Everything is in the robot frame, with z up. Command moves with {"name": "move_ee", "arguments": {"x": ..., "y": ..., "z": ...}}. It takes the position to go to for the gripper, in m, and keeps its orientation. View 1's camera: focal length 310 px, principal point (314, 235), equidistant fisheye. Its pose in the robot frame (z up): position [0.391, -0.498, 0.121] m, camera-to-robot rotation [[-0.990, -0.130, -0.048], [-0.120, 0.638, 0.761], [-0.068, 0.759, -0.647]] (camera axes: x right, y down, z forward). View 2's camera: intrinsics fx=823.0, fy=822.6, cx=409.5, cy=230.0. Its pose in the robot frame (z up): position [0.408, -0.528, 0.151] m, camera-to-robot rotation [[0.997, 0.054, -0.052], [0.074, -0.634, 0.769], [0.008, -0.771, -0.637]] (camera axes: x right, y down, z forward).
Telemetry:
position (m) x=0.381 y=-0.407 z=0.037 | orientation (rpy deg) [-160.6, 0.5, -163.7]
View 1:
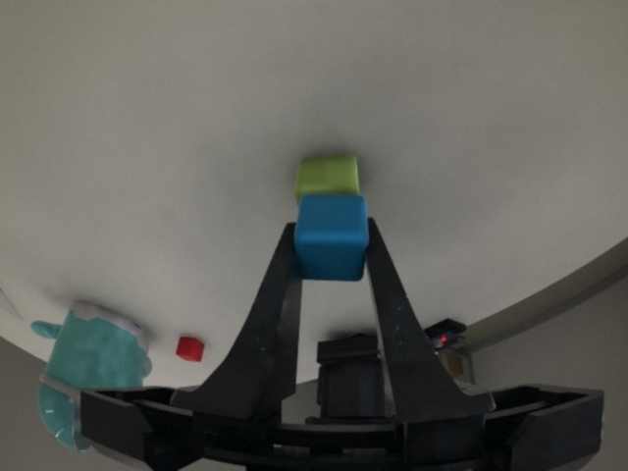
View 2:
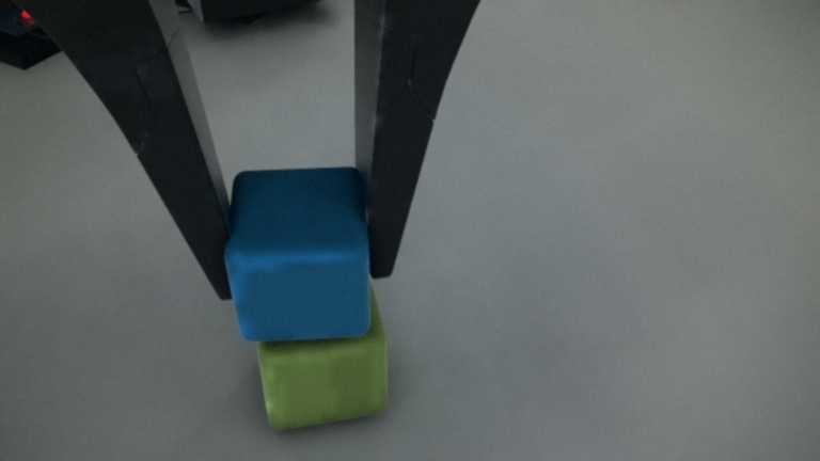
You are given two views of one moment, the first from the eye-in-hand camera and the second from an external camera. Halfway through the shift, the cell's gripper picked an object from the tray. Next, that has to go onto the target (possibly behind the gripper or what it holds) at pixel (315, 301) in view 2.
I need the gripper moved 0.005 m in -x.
{"name": "move_ee", "arguments": {"x": 0.376, "y": -0.407, "z": 0.037}}
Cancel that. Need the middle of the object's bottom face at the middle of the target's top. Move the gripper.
{"name": "move_ee", "arguments": {"x": 0.383, "y": -0.407, "z": 0.036}}
